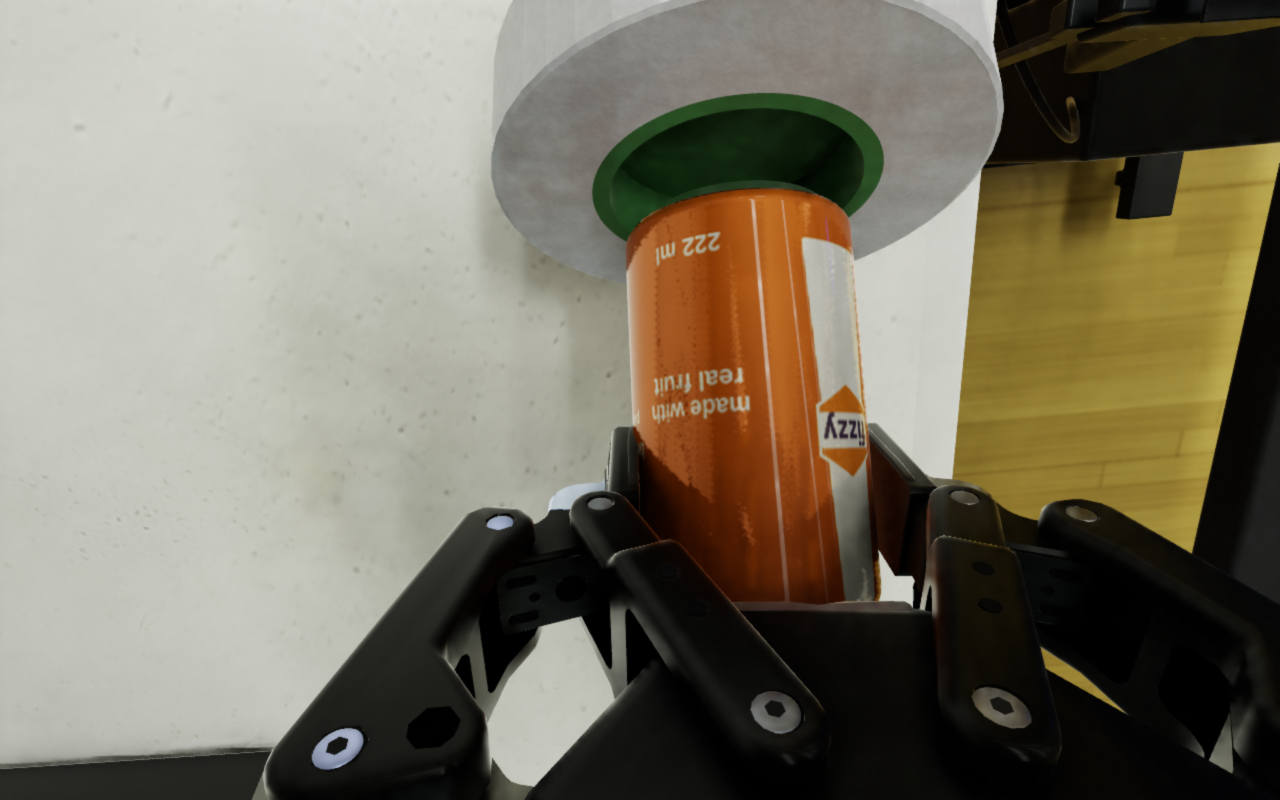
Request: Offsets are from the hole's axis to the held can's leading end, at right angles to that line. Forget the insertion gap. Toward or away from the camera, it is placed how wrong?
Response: Too far away from the camera
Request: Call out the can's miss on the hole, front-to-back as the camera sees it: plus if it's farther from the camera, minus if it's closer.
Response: +6 mm
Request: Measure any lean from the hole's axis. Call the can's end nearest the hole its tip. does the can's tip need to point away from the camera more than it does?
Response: yes
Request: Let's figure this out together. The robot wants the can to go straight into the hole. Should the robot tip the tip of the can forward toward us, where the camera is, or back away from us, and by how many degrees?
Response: Back away from us, 7.5 degrees.
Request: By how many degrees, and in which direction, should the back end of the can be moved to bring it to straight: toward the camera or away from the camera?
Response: 7.5°, toward the camera
